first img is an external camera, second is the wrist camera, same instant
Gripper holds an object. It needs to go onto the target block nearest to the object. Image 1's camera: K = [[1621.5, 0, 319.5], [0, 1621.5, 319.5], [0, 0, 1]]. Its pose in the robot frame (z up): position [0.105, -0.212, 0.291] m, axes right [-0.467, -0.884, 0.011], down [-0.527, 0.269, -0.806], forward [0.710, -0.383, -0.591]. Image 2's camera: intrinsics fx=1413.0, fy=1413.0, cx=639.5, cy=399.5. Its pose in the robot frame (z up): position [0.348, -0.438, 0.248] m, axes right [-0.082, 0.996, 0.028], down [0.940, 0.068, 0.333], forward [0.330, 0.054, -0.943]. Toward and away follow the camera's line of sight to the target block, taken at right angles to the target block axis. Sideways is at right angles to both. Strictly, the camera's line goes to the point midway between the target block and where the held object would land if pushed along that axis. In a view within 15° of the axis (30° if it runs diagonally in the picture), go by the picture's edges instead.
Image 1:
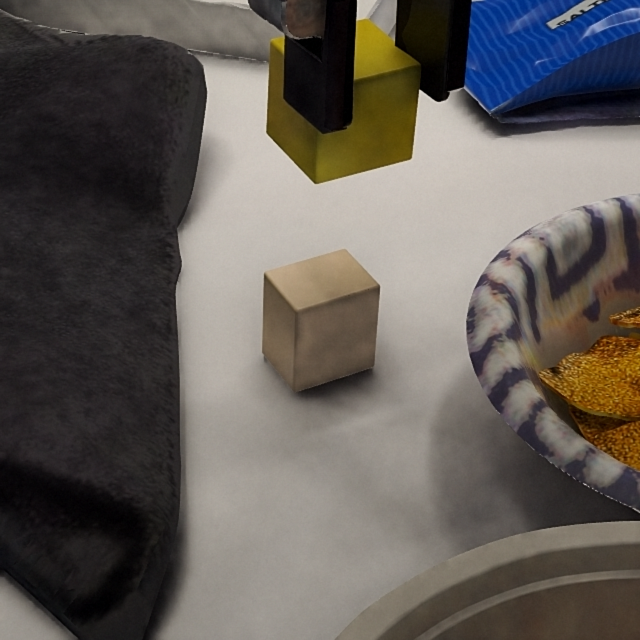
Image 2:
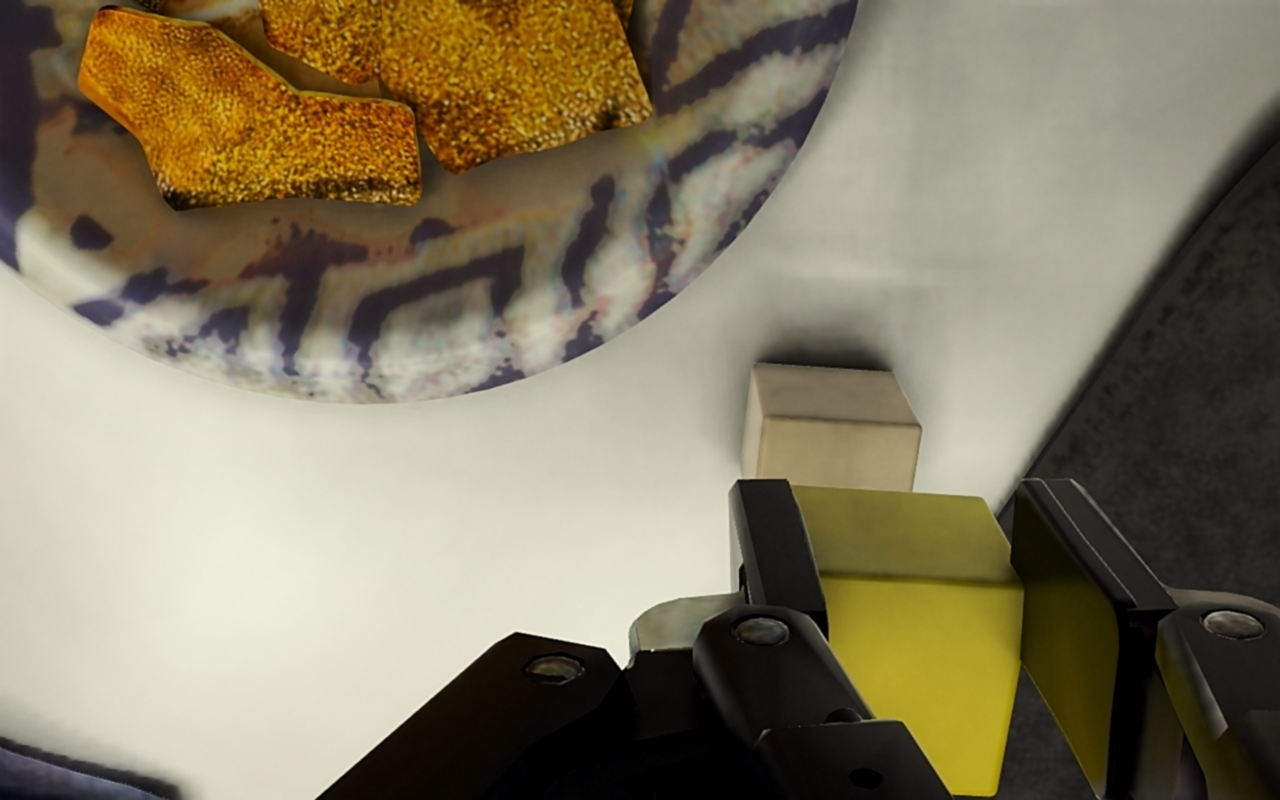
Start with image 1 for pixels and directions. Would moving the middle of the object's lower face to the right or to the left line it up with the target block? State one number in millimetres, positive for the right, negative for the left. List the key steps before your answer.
Leading end at (338, 147), target block at (321, 277)
Gap along the axis ≈ 42.8 mm
Pushed straight on, it lands at (335, 278)
Its miss has a component of 13.9 px to the right
Scale that way ≈ 3.54 px/mm
Offset = 13.9 / 3.54 = 3.9 mm
Final answer: -3.9
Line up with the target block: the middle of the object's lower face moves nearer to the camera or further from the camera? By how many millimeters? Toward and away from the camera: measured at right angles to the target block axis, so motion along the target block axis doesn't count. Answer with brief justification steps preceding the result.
Image 1: leading end at (338, 147), target block at (321, 277)
Image 2: leading end at (863, 585), target block at (835, 481)
Let g be the gap along the axis, d the offset away from image 1's camera, and s the offset to the right in image 1
s ≈ 3.9 mm
In image 1 it looks 34.9 mm out along the axis: 0.82 g + 0.57 d = 34.9
In image 2 it looks -1.9 mm across the axis (right is positive): -0.83 d - 0.55 s = -1.9
Solving: g = 42.8 mm, d = -0.3 mm
Final answer: Further, 0.3 mm
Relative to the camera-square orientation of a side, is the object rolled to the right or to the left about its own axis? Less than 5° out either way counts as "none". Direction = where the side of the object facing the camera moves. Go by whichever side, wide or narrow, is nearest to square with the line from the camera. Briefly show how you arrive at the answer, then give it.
Across its leading end, its midline runs from (288, 159) to (386, 134)
Square to the camera, that would run from (282, 144) to (394, 149)
So it's rolled about 30° to the right
Final answer: Right
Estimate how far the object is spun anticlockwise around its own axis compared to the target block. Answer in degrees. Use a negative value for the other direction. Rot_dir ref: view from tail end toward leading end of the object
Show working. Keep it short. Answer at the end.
Across its leading end, its midline runs from (288, 159) to (386, 134)
Matched to the target block, that would run from (288, 159) to (386, 135)
So it's rolled about 0°
Final answer: 0
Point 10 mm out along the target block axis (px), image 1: (322, 248)
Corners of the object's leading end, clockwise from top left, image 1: (264, 134), (360, 110), (414, 160), (314, 186)
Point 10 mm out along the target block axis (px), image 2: (845, 505)
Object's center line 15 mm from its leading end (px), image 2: (883, 635)
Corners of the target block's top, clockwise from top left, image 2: (762, 414), (925, 425), (906, 545), (748, 535)
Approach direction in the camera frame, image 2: [-0.03, -0.33, 0.94]
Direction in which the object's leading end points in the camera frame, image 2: [-0.02, -0.31, 0.95]
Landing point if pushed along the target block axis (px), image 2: (817, 468)
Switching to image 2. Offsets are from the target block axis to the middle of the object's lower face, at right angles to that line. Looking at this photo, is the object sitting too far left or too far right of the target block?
It's sitting too far left.
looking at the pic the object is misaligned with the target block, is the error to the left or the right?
to the left
